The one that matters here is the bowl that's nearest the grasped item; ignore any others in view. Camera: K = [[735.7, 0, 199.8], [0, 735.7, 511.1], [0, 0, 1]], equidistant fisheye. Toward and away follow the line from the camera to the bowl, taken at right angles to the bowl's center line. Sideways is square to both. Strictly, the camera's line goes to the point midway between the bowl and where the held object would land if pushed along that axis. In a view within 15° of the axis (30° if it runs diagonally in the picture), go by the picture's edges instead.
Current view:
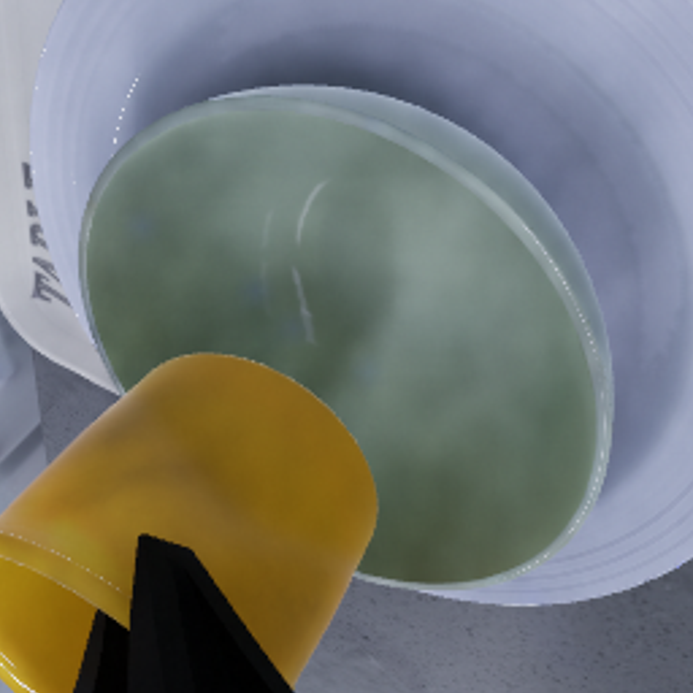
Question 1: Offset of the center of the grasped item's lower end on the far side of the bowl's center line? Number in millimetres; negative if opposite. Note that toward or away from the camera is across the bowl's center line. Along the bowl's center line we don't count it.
24.2
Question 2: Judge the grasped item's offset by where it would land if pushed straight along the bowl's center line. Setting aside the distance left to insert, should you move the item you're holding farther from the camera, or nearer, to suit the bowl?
Nearer
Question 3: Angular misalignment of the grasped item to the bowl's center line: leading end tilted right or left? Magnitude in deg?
Left, 1°
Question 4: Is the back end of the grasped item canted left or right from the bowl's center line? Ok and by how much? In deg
Right, 1°
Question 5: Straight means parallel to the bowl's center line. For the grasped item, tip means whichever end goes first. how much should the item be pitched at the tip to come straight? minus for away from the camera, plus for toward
+6°
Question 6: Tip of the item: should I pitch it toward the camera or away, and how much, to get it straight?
Toward, 6°
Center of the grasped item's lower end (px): (251, 468)
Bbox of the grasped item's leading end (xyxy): [138, 350, 378, 566]
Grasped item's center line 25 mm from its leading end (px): (199, 535)
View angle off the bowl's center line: 49°
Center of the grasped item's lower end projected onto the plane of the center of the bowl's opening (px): (274, 438)
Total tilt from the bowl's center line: 6°
